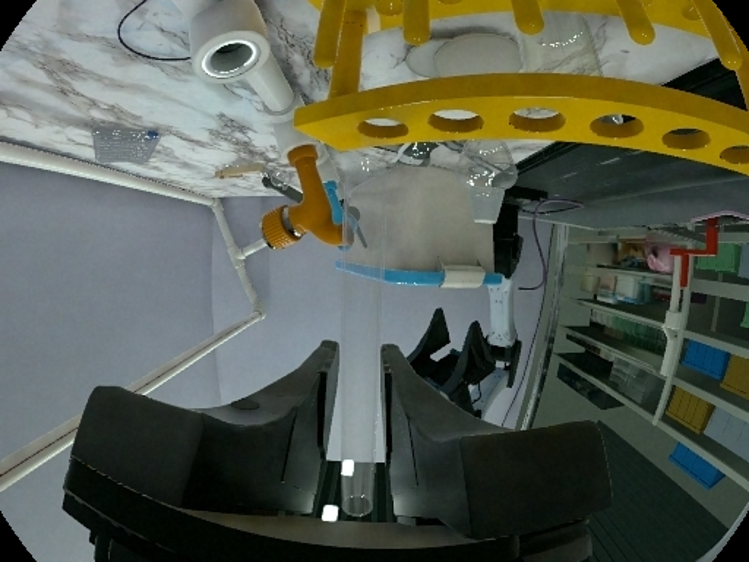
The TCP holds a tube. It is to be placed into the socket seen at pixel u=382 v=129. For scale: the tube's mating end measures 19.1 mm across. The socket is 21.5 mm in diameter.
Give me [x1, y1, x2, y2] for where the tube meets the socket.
[300, 110, 520, 330]
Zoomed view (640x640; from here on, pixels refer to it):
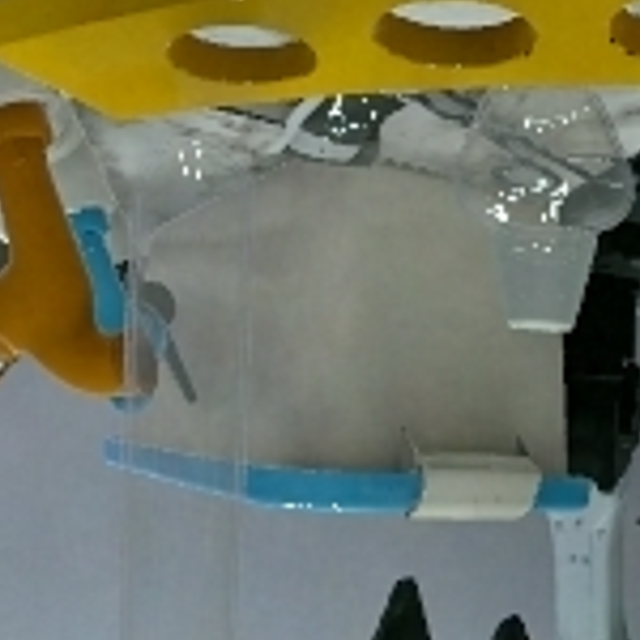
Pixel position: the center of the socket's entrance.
(241, 57)
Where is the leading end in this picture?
(195, 140)
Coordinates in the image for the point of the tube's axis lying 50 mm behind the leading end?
(183, 451)
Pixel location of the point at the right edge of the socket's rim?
(316, 63)
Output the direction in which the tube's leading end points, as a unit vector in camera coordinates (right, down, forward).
[0.04, -0.99, -0.11]
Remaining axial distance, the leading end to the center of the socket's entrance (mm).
10 mm
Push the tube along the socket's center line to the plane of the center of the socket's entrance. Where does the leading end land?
(199, 85)
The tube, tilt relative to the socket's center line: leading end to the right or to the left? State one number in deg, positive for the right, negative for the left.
-1
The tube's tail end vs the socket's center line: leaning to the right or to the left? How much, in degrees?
right, 1 degree
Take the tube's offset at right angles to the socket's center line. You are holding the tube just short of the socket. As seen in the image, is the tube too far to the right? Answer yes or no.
No
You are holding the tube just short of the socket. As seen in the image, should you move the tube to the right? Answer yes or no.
Yes
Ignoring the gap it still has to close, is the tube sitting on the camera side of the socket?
No
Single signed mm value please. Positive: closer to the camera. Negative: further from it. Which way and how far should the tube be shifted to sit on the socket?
13
